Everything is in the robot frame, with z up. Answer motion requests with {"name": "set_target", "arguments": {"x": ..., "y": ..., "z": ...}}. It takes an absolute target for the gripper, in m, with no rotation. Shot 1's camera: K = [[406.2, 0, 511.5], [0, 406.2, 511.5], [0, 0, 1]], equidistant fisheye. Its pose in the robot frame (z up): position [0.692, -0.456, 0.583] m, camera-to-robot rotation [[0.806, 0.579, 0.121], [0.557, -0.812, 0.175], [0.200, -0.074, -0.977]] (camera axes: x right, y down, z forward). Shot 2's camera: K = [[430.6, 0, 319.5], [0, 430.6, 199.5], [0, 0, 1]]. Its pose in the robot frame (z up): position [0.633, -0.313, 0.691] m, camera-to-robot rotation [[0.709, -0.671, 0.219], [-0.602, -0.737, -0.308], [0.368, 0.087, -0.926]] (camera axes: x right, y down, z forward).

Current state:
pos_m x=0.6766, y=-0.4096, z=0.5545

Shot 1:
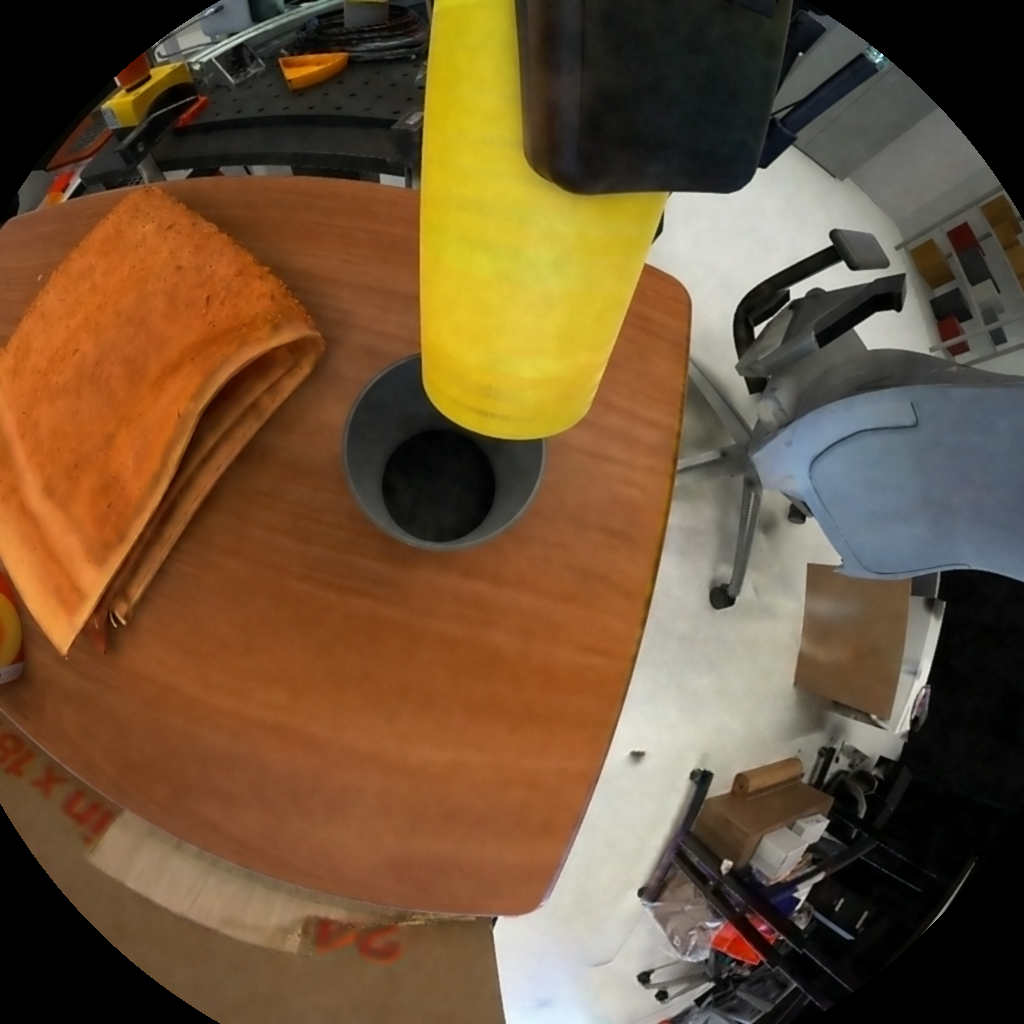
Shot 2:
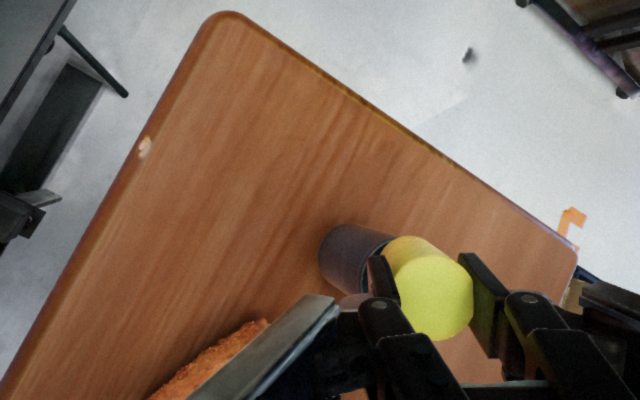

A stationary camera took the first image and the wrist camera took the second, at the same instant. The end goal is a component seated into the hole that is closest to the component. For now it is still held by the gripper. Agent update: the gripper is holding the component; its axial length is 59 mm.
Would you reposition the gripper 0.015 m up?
{"name": "set_target", "arguments": {"x": 0.6766, "y": -0.4096, "z": 0.5695}}
